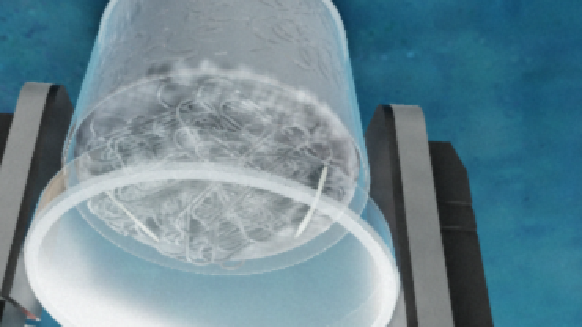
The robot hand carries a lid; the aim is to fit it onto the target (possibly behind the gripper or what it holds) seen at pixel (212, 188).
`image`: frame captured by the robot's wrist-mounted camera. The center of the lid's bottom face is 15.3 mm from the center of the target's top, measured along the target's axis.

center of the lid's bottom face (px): (208, 251)
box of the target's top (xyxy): [60, 72, 369, 277]
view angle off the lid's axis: 57 degrees
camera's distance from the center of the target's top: 13.4 cm
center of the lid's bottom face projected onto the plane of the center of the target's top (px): (213, 178)
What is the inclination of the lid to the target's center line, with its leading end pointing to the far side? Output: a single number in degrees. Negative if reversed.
-1
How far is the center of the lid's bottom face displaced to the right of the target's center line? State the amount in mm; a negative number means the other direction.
0.0
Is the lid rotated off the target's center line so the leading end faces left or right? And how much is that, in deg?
1 degree right
